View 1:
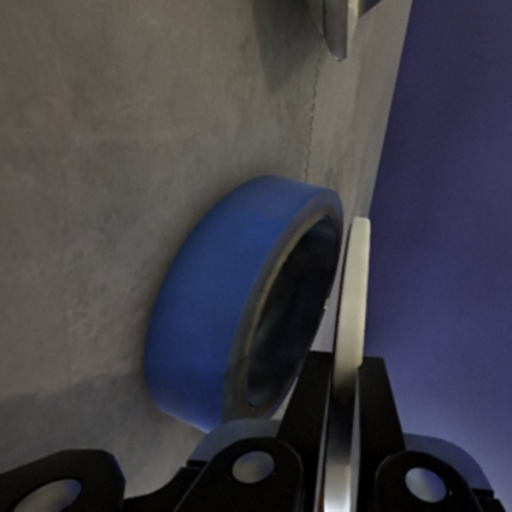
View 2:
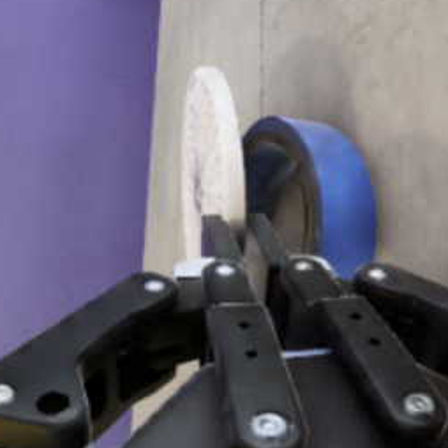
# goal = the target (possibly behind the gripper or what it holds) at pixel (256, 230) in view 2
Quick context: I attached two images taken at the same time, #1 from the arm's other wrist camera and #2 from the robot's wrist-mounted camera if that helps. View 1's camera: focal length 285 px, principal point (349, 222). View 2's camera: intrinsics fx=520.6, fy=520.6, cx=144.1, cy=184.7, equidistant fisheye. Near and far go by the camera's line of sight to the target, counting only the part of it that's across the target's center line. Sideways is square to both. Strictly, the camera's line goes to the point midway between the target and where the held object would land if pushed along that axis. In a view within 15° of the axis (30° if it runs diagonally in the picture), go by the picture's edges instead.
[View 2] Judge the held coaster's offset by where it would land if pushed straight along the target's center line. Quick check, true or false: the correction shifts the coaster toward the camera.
True

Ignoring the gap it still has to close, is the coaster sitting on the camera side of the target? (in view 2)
No
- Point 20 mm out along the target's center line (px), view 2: (212, 226)

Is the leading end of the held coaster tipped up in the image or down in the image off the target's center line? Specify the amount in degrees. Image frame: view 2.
Up, 8°

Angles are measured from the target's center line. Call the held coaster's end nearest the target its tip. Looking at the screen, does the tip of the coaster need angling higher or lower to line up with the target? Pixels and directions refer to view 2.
Lower
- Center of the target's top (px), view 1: (303, 305)
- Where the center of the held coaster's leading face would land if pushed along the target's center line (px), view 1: (303, 326)
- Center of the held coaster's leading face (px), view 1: (341, 340)
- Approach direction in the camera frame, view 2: [0.96, 0.10, 0.25]
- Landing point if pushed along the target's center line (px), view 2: (255, 198)
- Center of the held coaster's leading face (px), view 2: (216, 194)
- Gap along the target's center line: 18 mm
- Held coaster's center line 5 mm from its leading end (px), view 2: (204, 195)

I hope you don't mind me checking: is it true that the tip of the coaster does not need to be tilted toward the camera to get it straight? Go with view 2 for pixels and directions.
Yes

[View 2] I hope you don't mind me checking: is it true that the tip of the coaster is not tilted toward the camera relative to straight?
No
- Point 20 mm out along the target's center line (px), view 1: (350, 322)
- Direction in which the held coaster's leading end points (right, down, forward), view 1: [-1.00, -0.08, 0.06]

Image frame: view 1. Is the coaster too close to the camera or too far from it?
Too far

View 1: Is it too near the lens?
No

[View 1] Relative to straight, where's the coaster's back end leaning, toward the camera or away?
It's leaning away from the camera.

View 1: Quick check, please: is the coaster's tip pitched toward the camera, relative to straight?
Yes
